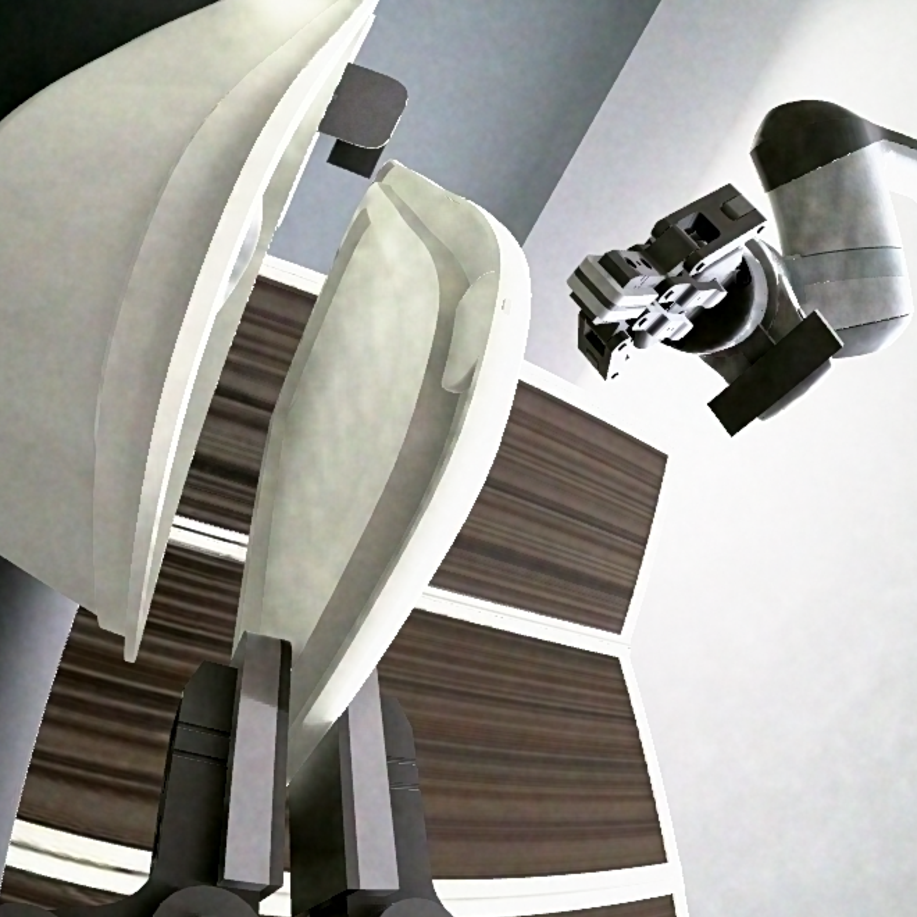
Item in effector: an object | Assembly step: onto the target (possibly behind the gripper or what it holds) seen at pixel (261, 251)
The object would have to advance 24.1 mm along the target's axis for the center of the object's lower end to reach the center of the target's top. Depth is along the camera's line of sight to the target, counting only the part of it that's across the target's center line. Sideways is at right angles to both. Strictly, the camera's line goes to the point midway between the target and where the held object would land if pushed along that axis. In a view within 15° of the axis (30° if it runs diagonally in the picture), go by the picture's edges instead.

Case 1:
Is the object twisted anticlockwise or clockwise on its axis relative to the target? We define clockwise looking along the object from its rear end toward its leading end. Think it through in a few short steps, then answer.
Across its leading end, its midline runs from [247, 544] to [406, 170]
Matched to the target, that would run from [256, 496] to [410, 194]
So it's rolled about 21° clockwise
So: clockwise
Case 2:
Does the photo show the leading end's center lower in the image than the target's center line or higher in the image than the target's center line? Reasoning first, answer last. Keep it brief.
Leading end at [311, 383], target at [261, 251]
Gap along the axis ≈ 24.1 mm
Pushed straight on, it lands at [224, 354]
Its miss has a component of 110.3 px toward the bottom of the picture
Scale that way ≈ 3.96 px/mm
Offset = 110.3 / 3.96 = 27.9 mm
So: lower
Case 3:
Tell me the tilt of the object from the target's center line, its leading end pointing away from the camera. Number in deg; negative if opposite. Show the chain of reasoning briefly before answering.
Leading end at [311, 383]
10 mm back along its center line: [346, 395]
If it were straight, that would be at [346, 395]
The difference has a component of 0.1 px nearer to the camera
At about 0.82 px/mm, that's 0.1 / 0.82 = 0.1 mm
Its rear end leans asin(0.1 / 10) = 1° that way, so its leading end points further from the camera
So: 1
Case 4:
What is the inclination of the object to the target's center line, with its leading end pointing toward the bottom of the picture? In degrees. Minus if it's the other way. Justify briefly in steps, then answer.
Leading end at [311, 383]
10 mm back along its center line: [346, 395]
If it were straight, that would be at [346, 395]
The difference has a component of 0.1 px toward the top of the picture
At about 3.71 px/mm, that's 0.1 / 3.71 = 0.0 mm
Its rear end leans asin(0.0 / 10) = 0° that way
So: 0
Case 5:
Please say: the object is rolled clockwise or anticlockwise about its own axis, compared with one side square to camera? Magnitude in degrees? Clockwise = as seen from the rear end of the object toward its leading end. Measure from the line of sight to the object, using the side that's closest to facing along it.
anticlockwise, 24 degrees
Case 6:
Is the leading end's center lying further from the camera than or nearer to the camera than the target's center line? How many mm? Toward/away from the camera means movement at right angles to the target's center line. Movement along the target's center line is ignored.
Unclear from this view: somewhere between 4.0 mm nearer and 11.0 mm further. A closer look or another angle would help.
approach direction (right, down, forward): [-0.91, -0.27, -0.30]
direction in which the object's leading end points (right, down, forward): [-0.92, -0.27, -0.29]
